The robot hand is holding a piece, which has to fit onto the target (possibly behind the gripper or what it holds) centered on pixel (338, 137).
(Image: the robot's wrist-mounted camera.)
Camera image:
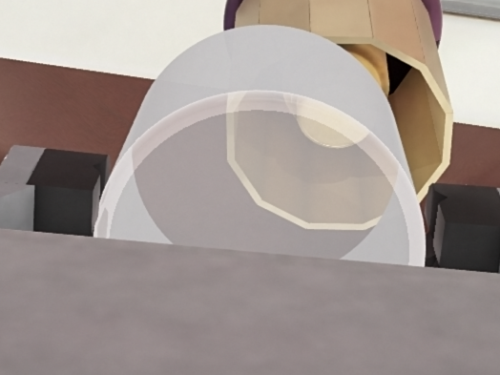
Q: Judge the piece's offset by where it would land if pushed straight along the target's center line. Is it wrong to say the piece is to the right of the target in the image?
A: Yes

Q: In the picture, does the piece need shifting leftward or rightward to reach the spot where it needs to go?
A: It needs shifting rightward.

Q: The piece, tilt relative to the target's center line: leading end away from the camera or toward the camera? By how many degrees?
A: away, 14°

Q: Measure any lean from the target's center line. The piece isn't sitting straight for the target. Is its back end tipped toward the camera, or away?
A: Toward

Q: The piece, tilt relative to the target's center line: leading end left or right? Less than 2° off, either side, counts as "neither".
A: neither
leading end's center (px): (265, 155)
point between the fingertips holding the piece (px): (265, 209)
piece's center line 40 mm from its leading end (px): (262, 239)
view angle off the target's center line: 31°
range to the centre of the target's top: 21.9 cm
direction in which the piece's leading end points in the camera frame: [0.04, -0.21, 0.98]
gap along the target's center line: 6.7 mm
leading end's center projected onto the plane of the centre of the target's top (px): (265, 136)
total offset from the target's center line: 13.5 mm
